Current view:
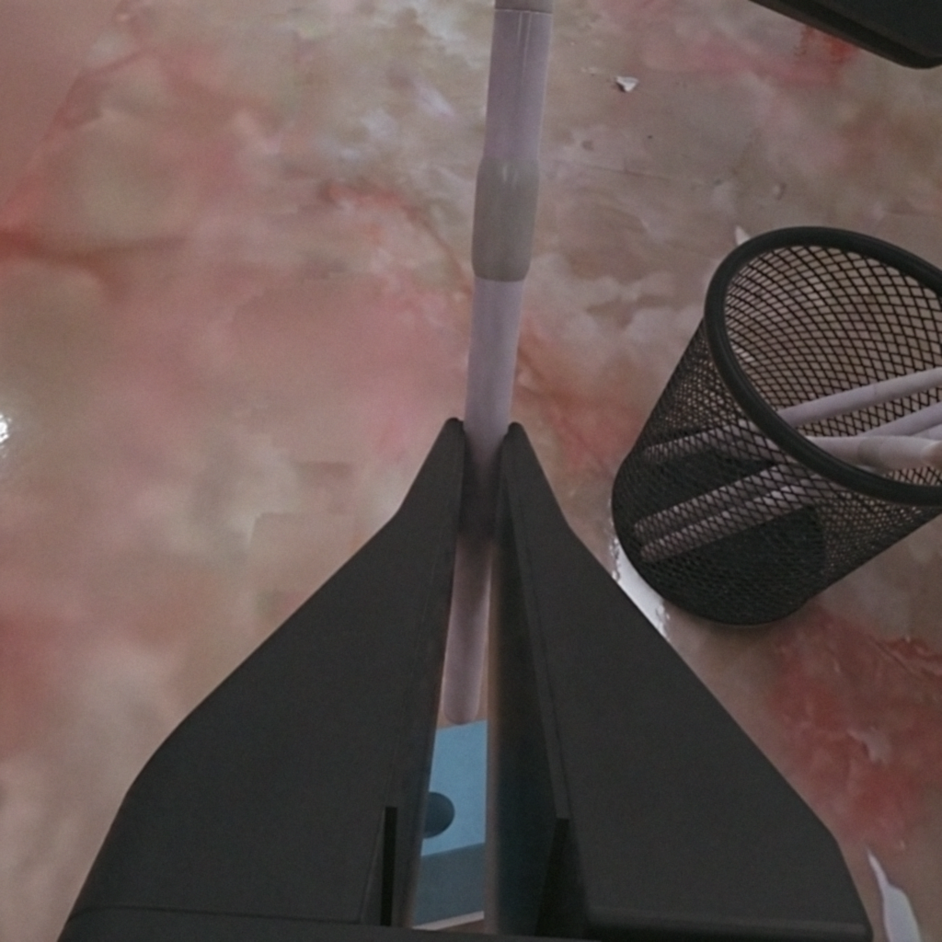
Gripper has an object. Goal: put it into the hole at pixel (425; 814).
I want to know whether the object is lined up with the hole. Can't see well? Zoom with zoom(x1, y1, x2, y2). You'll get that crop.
zoom(240, 502, 680, 942)
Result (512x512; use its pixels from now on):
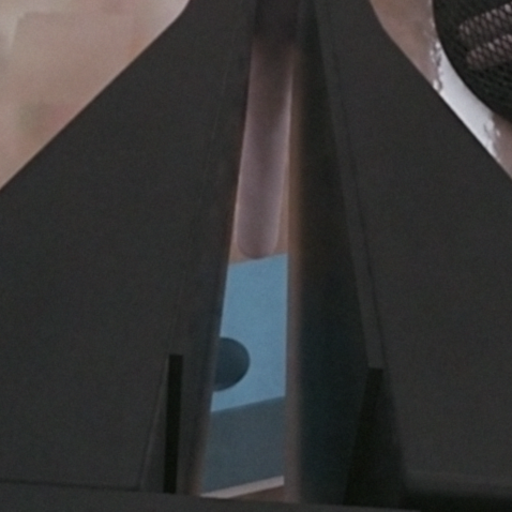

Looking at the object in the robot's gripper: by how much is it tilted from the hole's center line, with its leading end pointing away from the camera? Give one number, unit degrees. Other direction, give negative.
2

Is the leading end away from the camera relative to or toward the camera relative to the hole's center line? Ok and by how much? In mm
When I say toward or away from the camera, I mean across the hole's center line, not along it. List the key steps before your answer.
Leading end at x=254, y=254, hole at x=216, y=363
Gap along the axis ≈ 27.7 mm
Pushed straight in, it lands at x=271, y=384
Its miss has a component of 30.7 px toward the camera
Scale that way ≈ 4.85 px/mm
Offset = 30.7 / 4.85 = 6.3 mm
Answer: 6.3 mm toward

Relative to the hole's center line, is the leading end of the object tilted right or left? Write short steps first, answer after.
Leading end at x=254, y=254
30 mm back along its center line: x=269, y=87
If it were straight, that would be at x=232, y=86
The difference has a component of 36.2 px right
At about 7.26 px/mm, that's 36.2 / 7.26 = 5.0 mm
Its rear end leans asin(5.0 / 30) = 10° that way, so its leading end points left
Answer: Left

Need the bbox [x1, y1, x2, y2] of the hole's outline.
[182, 337, 250, 391]
